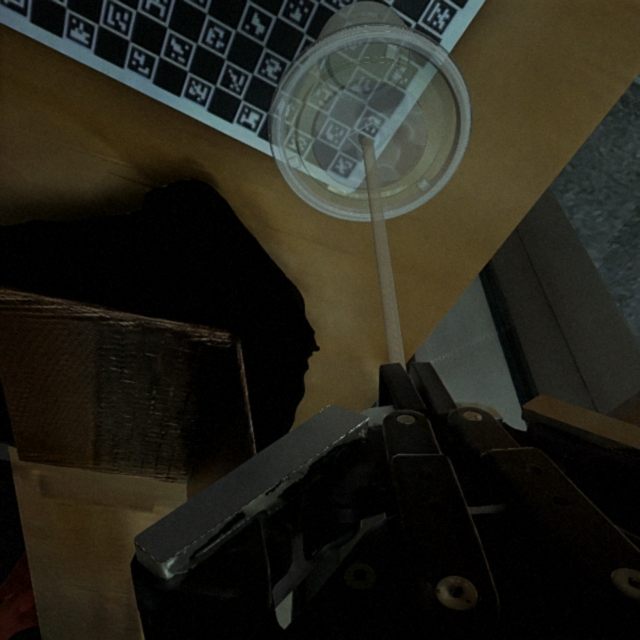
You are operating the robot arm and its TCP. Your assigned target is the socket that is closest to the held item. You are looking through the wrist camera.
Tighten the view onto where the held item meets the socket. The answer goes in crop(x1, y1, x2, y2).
crop(320, 100, 420, 200)
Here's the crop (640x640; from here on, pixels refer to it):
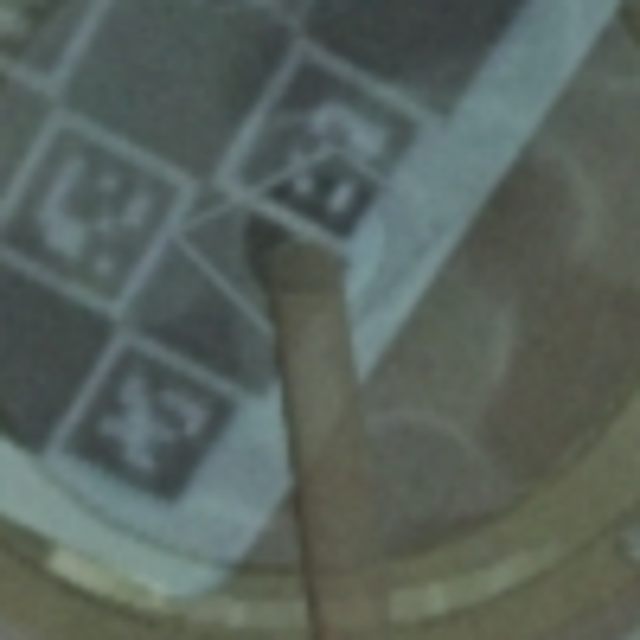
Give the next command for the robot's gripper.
Tilt the held item's back end 13° toward the camera, pivoting on its leading end. Then slide it straight in.
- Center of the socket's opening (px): (301, 262)
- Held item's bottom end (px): (303, 267)
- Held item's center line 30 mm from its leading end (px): (339, 539)
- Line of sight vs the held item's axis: 39°
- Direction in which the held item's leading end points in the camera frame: [-0.04, -0.85, 0.52]
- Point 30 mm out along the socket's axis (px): (325, 457)
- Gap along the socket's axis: 1.3 mm
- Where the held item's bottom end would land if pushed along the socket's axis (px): (302, 259)
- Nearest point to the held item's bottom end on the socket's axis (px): (302, 270)
